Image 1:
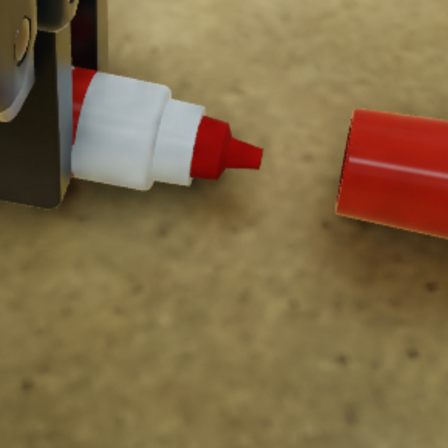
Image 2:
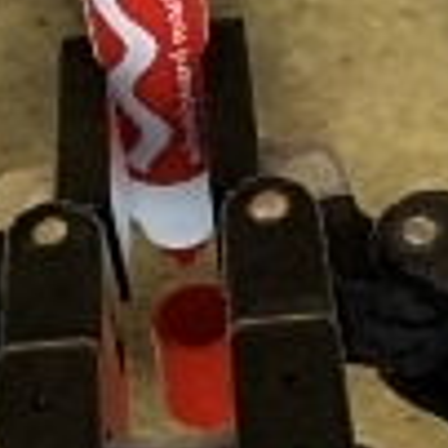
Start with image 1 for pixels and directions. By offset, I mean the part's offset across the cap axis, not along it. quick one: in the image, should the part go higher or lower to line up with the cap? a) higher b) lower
a
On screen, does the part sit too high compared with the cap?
No
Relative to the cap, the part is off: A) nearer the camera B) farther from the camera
B
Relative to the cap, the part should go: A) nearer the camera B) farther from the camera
A
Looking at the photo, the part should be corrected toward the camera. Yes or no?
Yes
